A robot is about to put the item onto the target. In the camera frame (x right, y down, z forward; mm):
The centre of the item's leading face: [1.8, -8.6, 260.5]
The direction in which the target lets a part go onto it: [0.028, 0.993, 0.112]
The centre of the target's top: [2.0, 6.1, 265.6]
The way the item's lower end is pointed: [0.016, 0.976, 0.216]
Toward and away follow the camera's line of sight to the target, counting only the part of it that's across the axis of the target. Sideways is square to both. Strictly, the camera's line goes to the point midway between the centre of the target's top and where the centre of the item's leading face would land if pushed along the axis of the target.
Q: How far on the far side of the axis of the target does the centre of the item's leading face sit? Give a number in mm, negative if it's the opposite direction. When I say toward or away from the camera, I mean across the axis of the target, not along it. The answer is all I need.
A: -3.5
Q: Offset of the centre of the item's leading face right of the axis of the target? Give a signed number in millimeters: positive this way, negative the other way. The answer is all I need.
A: 0.2
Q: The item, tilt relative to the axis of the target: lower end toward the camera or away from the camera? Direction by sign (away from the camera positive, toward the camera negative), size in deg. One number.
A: 6
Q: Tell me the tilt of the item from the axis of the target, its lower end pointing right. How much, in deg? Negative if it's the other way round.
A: -1
